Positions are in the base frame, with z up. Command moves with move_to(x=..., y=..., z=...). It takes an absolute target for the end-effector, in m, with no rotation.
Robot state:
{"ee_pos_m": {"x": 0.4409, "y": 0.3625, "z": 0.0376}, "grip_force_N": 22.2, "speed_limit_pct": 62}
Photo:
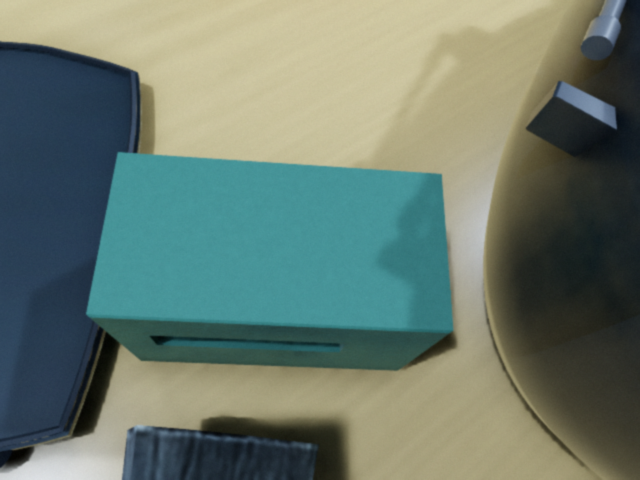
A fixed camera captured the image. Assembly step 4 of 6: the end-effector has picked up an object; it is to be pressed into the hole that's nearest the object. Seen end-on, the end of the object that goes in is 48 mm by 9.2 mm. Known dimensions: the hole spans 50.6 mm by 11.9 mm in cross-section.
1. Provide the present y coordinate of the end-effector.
0.3625

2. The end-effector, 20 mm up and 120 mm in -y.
move_to(x=0.4409, y=0.2425, z=0.0576)
